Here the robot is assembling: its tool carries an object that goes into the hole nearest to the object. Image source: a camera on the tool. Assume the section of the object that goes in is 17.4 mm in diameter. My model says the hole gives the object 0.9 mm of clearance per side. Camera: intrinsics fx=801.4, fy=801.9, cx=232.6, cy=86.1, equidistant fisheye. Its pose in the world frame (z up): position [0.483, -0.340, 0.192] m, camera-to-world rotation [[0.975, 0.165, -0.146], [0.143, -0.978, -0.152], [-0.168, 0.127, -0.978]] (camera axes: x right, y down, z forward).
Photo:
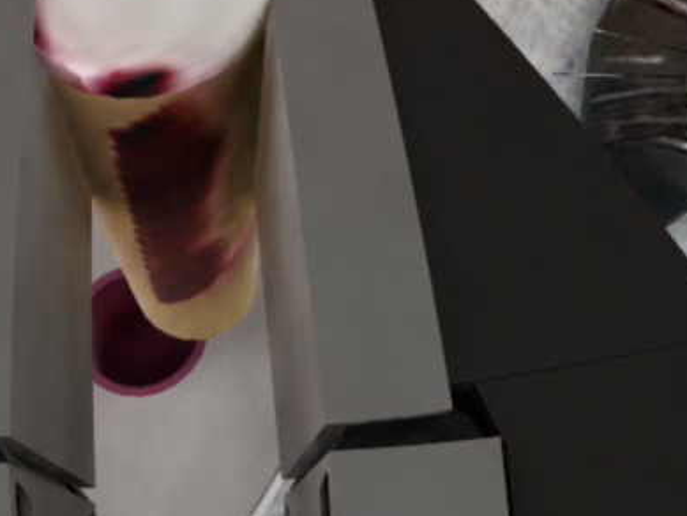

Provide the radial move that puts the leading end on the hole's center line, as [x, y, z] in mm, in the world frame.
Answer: [-9.4, -3.0, 2.8]
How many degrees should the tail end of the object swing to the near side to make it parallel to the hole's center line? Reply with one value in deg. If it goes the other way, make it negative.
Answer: -5
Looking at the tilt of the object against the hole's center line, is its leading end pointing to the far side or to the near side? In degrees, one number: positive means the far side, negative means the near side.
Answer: 5
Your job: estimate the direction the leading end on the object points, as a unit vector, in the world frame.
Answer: [-0.04, -0.62, -0.78]
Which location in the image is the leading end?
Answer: (195, 281)
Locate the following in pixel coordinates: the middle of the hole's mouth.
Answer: (138, 328)
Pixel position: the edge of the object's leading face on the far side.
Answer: (178, 227)
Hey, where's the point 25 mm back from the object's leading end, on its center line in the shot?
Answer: (184, 218)
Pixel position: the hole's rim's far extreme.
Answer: (123, 275)
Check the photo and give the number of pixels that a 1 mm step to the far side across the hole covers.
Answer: 5.9
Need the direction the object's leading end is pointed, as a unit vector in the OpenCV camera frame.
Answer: [0.01, 0.51, 0.86]
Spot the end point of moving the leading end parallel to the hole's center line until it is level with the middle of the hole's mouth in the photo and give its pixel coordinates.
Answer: (202, 318)
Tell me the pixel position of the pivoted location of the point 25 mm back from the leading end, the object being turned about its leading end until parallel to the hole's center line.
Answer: (181, 201)
